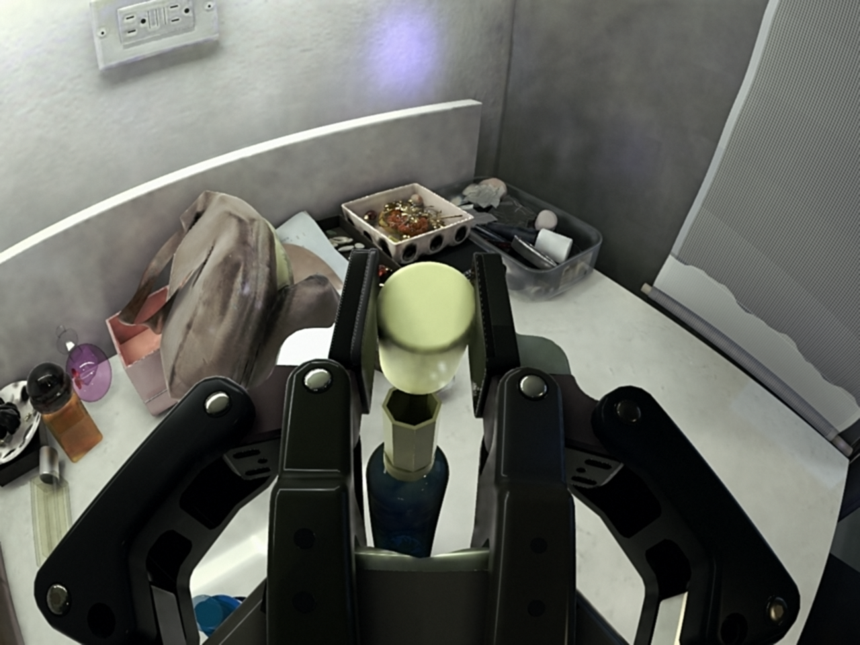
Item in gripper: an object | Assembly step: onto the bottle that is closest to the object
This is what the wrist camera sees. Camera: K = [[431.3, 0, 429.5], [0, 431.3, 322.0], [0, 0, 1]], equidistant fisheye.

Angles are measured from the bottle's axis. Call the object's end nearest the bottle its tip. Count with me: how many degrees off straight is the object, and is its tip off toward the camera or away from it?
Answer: 22 degrees, away from the camera.
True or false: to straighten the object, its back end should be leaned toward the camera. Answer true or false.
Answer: false
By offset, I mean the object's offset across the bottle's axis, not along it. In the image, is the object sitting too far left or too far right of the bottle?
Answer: Right
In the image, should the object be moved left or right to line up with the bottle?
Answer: Left
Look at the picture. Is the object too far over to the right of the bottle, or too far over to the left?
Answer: right
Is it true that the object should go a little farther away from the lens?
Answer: No
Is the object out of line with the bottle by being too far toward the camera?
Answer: No
